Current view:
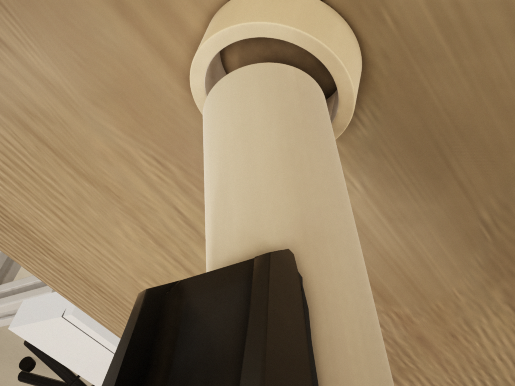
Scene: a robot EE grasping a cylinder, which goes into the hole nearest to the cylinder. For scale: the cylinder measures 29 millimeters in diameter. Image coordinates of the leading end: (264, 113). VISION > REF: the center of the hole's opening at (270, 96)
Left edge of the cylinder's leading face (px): (203, 104)
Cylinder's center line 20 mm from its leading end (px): (272, 173)
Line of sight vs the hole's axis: 41°
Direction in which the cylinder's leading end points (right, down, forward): [-0.07, -0.72, 0.69]
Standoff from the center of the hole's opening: 6.5 mm
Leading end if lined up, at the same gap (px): (264, 113)
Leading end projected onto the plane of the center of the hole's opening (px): (270, 96)
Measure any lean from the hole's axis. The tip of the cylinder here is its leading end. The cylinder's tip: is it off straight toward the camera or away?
Away, by 6°.
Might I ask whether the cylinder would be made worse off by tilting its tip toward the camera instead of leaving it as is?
No
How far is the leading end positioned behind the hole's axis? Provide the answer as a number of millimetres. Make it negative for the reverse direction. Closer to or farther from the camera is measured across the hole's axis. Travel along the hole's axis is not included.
0.0
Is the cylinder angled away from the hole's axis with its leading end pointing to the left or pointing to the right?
Left
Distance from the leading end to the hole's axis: 0.0 mm
